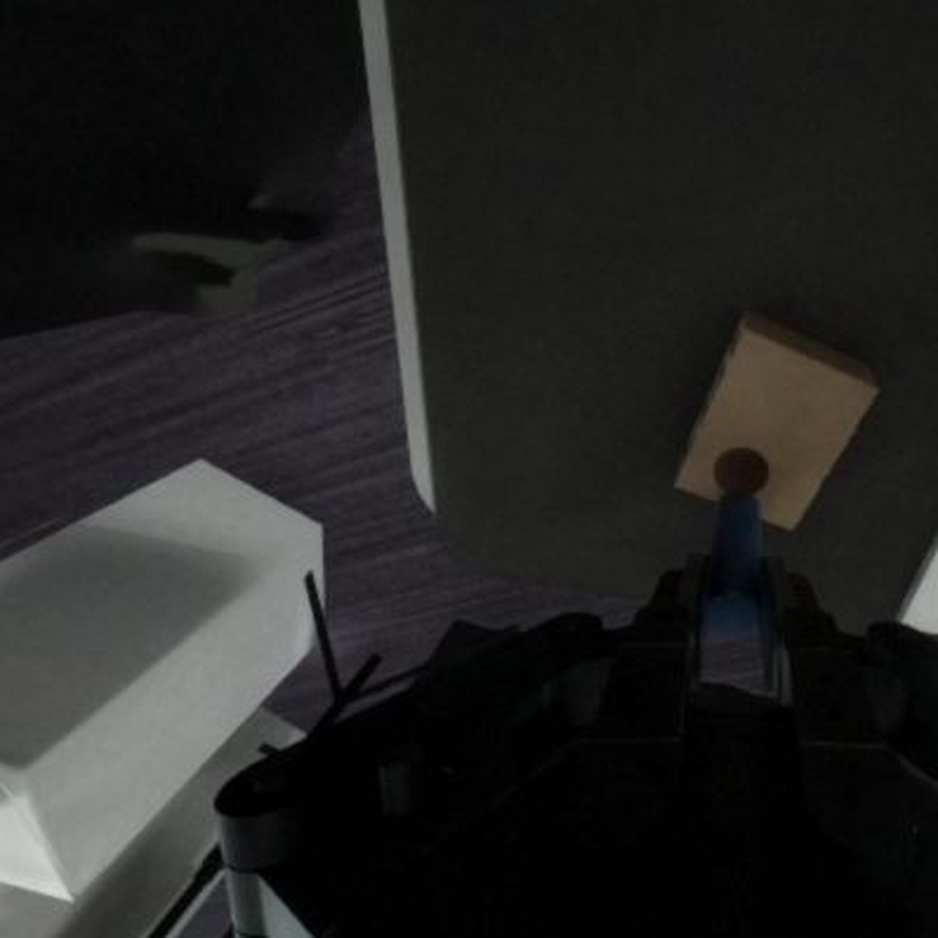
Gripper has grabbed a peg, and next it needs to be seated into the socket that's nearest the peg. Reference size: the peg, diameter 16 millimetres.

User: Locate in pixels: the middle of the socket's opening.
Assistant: (741,472)
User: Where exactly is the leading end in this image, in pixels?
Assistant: (738,508)
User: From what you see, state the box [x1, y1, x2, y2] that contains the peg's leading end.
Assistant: [716, 490, 760, 525]
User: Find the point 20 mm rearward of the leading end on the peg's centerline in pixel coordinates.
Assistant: (736,544)
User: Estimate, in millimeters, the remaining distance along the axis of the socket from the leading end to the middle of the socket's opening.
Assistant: 5 mm
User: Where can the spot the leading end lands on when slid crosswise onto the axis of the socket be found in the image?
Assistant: (740,479)
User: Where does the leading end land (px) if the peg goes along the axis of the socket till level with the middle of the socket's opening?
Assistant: (738,500)
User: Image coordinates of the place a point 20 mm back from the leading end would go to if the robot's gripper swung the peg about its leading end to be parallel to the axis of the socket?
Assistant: (735,543)
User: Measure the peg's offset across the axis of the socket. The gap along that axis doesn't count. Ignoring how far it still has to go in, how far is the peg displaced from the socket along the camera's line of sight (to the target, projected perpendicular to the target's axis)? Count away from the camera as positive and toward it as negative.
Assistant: +12 mm
